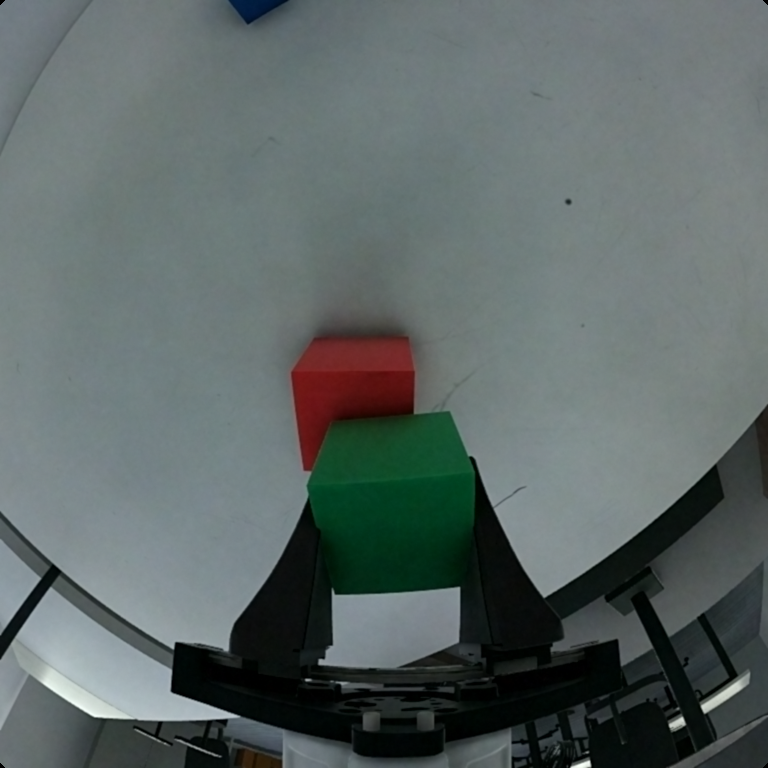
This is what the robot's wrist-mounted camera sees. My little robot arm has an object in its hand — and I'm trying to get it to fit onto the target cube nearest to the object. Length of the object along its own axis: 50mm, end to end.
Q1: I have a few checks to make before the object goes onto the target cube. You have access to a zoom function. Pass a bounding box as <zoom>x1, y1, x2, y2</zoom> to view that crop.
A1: <zoom>230, 290, 540, 600</zoom>
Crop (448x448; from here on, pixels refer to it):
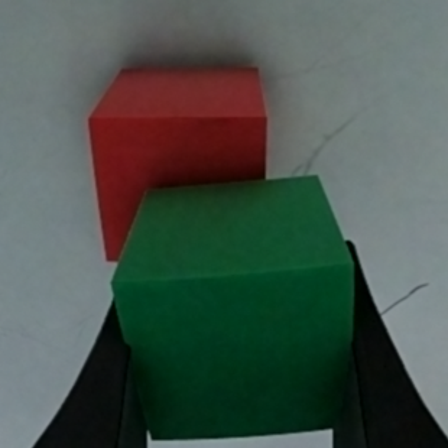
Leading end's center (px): [239, 257]
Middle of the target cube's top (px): [179, 196]
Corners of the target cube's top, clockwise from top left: [86, 117], [268, 116], [263, 264], [105, 263]
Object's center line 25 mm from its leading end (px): [240, 303]
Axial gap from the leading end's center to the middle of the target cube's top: 3.9 mm
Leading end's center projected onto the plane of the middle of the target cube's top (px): [239, 249]
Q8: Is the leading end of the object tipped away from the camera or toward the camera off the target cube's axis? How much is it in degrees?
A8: 6° away
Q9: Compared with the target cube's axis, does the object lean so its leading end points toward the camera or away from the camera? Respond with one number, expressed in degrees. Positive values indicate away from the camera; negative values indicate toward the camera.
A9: 6
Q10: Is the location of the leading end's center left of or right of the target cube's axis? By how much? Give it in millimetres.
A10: 18.9 mm right
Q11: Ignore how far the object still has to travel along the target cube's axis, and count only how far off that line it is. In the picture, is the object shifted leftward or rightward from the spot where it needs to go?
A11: It's shifted rightward.
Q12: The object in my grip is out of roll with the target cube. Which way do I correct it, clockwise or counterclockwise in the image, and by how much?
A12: Clockwise, by 5°.
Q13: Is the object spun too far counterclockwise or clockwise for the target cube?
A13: Counterclockwise
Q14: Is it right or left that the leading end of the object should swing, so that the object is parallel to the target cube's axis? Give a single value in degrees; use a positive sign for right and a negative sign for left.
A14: -1
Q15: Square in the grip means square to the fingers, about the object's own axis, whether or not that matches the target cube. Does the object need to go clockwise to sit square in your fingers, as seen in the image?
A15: Yes
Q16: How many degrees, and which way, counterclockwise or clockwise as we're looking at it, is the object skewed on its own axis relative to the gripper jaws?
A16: 5 degrees counterclockwise
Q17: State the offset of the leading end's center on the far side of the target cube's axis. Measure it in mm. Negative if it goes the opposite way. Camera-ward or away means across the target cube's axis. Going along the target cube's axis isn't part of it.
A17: 17.6
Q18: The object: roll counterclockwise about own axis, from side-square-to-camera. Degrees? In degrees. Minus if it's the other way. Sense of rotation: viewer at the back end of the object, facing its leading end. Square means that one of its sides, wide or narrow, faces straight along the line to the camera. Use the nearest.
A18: 4
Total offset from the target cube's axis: 25.8 mm
